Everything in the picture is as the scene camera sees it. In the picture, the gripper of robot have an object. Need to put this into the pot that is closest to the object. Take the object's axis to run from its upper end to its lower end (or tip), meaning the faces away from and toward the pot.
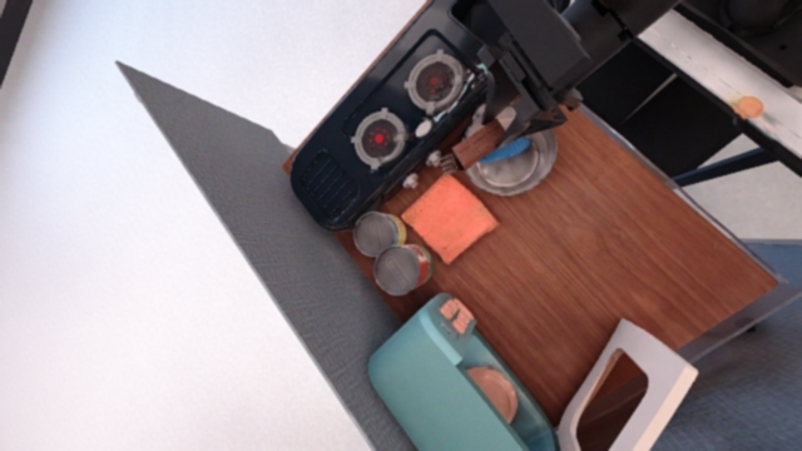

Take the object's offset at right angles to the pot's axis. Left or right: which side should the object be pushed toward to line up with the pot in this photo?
right

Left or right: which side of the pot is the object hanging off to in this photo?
left

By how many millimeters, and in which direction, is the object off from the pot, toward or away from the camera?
10.1 mm away from the camera

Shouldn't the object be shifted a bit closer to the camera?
Yes

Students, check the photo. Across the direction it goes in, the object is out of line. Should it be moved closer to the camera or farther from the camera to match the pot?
Closer
